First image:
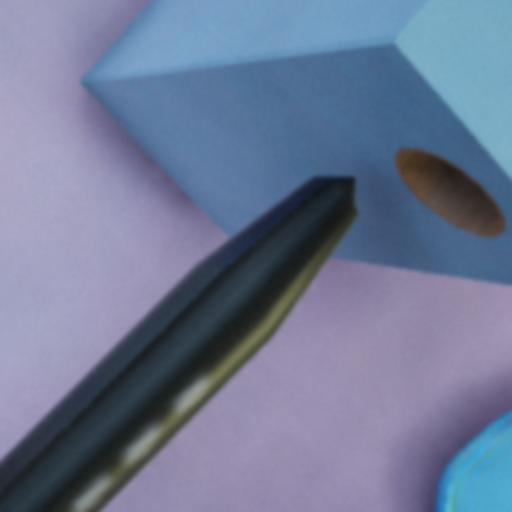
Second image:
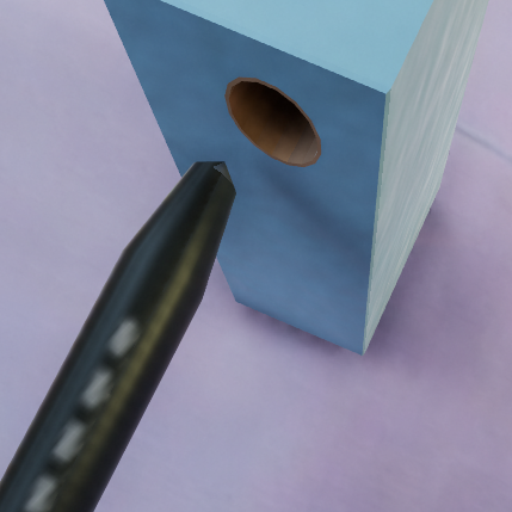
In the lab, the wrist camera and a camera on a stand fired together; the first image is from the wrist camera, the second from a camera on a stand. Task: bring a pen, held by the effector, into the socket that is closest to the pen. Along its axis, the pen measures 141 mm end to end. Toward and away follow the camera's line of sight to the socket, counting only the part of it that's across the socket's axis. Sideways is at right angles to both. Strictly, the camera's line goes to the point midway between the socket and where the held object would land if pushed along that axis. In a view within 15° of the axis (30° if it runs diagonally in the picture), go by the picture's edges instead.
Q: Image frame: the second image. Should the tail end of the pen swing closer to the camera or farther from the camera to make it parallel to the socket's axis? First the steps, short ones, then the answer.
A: If it were straight, the pen would be seen about 63° from end-on
It's seen about 67° from end-on
Its tail end leans 67 - 63 = 4° farther from the camera, so its leading end points closer to the camera
So: Closer

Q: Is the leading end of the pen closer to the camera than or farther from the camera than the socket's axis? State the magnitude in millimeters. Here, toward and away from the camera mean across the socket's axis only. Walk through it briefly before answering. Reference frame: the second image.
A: The second image: leading end at (224, 161), socket at (273, 125)
The first image: leading end at (354, 176), socket at (448, 192)
Let g be the gap along the axis, d the offset away from the second image's camera, and s the offset to the right in the second image
s ≈ -3.1 mm
In the second image it looks 6.9 mm out along the axis: 0.86 g + 0.52 d + 0.01 s = 6.9
In the first image it looks -7.8 mm across the axis (right is positive): -0.77 d + 0.63 s = -7.8
Solving: g = 3.5 mm, d = 7.6 mm
So: 7.6 mm farther

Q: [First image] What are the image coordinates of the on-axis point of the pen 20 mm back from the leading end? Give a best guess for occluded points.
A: (210, 323)

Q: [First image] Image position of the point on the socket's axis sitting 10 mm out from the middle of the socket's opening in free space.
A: (379, 270)

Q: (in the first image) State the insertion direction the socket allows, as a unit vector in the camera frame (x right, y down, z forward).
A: [0.66, -0.75, 0.03]

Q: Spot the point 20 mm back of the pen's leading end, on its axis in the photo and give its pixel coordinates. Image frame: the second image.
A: (152, 297)

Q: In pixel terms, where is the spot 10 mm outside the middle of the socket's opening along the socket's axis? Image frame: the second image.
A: (238, 195)

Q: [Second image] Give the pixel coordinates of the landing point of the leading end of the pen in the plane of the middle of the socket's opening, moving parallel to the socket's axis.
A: (236, 137)

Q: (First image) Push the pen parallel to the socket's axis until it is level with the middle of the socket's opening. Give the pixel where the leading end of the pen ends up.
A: (379, 149)

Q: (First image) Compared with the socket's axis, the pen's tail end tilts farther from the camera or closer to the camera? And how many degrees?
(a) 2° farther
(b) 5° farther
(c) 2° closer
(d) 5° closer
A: a

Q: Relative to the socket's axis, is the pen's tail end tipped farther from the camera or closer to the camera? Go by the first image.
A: Farther
